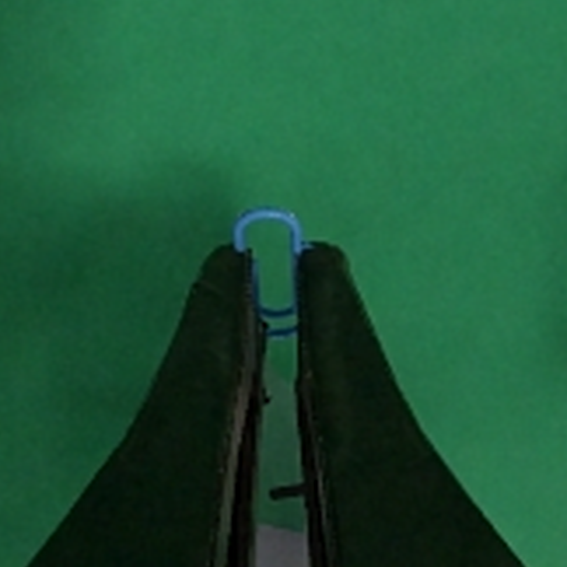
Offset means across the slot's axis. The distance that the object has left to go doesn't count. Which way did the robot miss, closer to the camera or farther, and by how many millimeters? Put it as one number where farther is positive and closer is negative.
+4.8 mm
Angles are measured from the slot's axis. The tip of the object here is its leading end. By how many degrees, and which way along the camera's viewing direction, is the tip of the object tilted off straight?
19° away from the camera
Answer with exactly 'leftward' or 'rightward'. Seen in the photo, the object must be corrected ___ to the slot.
rightward
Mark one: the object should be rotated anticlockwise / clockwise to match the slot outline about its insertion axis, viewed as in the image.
anticlockwise
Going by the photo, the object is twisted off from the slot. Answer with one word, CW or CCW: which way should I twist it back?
CCW
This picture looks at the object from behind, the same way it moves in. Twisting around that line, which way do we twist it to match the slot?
Counterclockwise.
